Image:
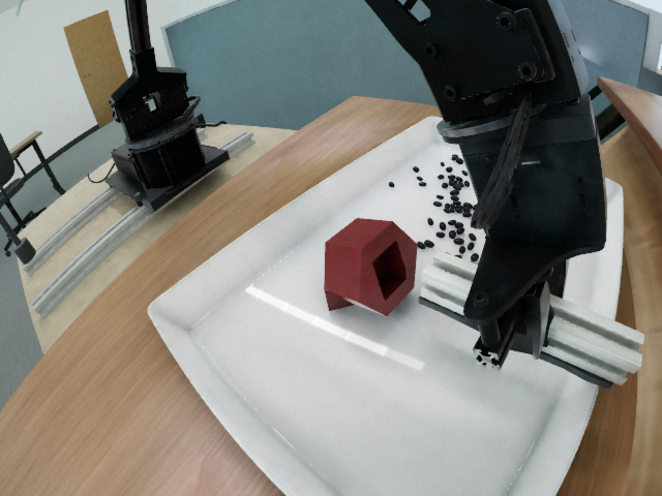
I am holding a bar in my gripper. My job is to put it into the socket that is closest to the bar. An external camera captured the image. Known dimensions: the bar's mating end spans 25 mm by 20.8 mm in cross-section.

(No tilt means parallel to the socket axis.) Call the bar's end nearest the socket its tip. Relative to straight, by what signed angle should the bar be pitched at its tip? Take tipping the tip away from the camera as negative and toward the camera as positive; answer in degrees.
-15°

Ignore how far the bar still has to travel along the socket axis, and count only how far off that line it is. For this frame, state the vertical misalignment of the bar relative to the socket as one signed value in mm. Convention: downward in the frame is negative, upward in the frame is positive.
+1.7 mm

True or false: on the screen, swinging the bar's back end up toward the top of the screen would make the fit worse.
False

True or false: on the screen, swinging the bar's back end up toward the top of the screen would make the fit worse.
False

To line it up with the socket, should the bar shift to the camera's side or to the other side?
the camera's side

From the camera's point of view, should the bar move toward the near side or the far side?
Toward the near side.
